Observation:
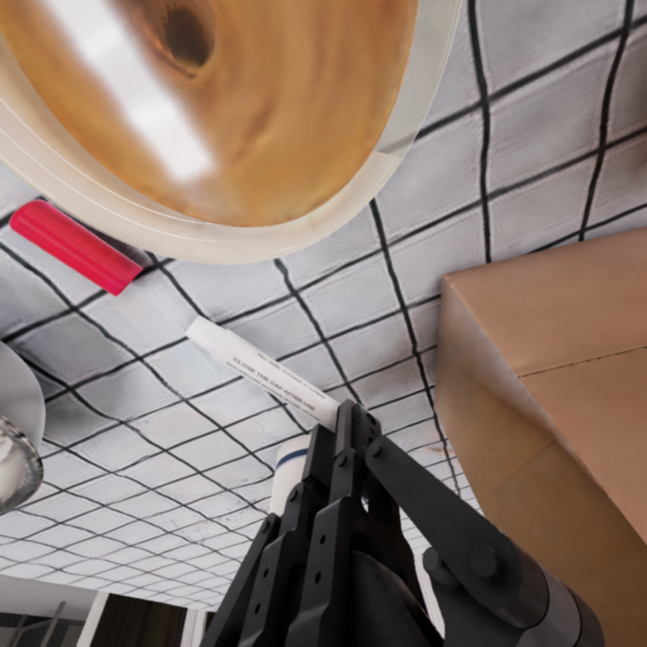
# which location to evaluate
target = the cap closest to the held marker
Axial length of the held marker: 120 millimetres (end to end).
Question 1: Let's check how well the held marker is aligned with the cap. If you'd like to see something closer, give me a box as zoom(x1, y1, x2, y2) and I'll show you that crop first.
zoom(50, 190, 280, 420)
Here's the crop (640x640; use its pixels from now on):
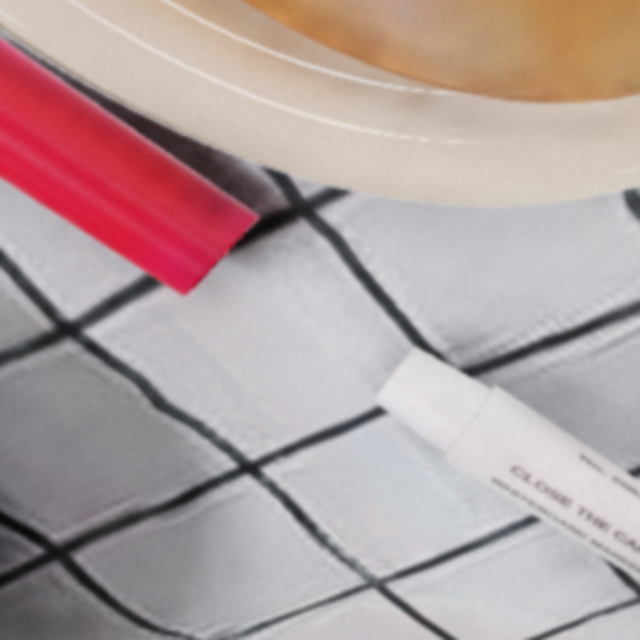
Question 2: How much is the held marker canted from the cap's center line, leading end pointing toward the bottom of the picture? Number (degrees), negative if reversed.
+1.0
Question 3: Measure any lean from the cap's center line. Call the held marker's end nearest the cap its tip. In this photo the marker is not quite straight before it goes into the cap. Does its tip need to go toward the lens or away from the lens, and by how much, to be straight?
Toward the lens, 13.5°
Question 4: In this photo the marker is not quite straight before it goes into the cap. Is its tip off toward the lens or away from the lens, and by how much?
Away from the lens, 13.5°
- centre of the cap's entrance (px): [223, 256]
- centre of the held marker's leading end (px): [394, 373]
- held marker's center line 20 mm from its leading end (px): [498, 440]
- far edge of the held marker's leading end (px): [395, 373]
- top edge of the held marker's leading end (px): [415, 345]
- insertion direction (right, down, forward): [-0.63, -0.58, -0.51]
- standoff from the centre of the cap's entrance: 28.9 mm
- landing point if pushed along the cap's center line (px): [221, 257]
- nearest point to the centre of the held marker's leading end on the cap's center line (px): [390, 367]
